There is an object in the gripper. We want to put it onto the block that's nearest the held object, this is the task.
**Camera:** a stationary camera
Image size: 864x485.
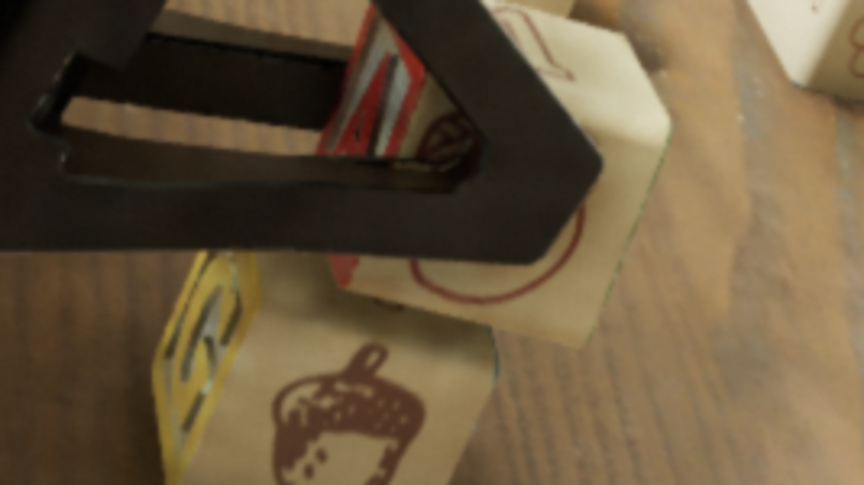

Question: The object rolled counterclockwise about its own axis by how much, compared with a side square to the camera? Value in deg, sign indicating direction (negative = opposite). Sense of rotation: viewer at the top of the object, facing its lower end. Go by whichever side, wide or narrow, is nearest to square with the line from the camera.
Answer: 18
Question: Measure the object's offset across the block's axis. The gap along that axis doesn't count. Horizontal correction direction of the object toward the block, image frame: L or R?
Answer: L
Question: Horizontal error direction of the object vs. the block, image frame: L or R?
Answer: R
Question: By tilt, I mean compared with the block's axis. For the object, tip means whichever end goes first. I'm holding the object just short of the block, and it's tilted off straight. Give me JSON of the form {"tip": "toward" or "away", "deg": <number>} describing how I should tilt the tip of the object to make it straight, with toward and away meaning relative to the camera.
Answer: {"tip": "away", "deg": 7}
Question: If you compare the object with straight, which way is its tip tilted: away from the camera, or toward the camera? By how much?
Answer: Toward the camera, 7 degrees
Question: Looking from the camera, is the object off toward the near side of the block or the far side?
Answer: Near side
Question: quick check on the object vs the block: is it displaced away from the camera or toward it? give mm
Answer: toward the camera, 1 mm
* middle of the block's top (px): (367, 266)
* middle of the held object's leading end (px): (441, 271)
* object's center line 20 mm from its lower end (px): (499, 120)
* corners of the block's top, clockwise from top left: (233, 167), (472, 234), (504, 367), (256, 301)
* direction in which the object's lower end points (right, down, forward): [-0.36, 0.85, 0.37]
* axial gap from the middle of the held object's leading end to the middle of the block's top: 4 mm
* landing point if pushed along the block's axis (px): (428, 299)
